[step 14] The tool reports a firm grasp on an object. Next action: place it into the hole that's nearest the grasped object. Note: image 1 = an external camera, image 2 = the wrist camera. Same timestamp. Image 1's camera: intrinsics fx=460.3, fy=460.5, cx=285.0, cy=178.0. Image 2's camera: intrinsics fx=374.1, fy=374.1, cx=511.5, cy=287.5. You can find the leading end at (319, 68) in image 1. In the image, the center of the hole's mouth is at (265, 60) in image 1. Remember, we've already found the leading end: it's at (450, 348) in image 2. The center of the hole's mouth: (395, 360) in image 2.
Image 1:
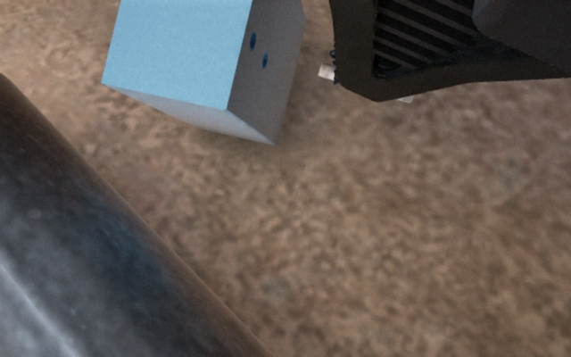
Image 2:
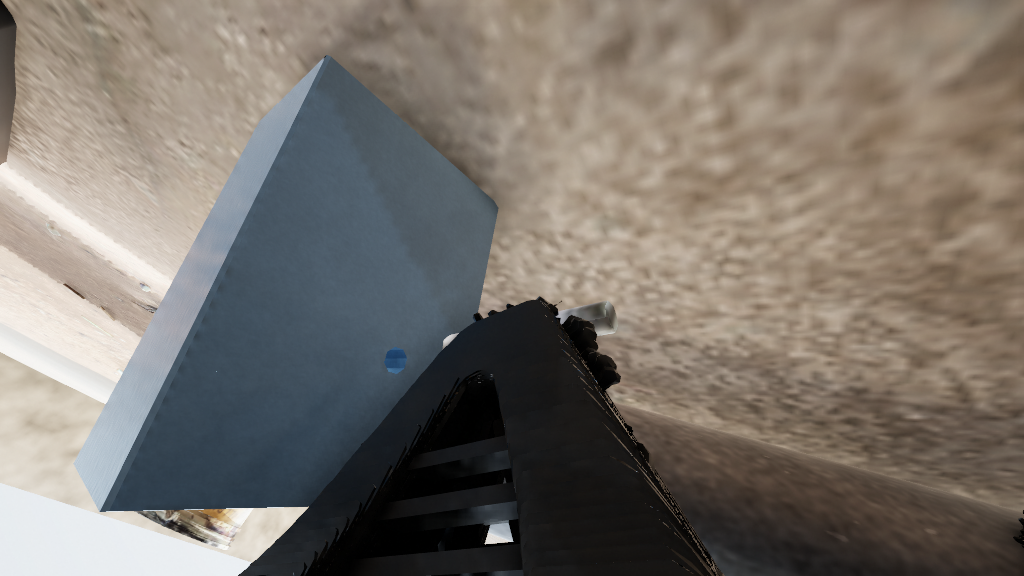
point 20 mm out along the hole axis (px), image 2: (466, 360)
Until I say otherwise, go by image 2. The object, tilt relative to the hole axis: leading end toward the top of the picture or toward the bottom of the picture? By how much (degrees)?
down, 7.4°
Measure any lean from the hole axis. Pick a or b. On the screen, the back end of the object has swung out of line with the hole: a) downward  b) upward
b
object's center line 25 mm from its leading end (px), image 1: (397, 92)
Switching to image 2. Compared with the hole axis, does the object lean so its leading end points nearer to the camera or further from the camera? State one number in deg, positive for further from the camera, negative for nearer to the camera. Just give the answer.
-5.6
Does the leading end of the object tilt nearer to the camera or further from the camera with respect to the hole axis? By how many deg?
nearer, 5.6°
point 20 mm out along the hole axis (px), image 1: (328, 73)
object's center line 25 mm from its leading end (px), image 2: (581, 322)
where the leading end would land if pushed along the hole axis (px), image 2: (393, 349)
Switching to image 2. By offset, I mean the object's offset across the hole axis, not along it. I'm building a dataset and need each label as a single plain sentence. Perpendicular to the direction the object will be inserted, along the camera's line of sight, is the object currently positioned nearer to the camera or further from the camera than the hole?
It is positioned nearer to the camera.
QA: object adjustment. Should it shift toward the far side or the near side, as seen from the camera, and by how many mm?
Far side, 0.7 mm
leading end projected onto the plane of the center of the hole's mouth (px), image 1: (267, 58)
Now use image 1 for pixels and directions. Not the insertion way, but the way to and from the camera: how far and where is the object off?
2.1 mm too far from the camera
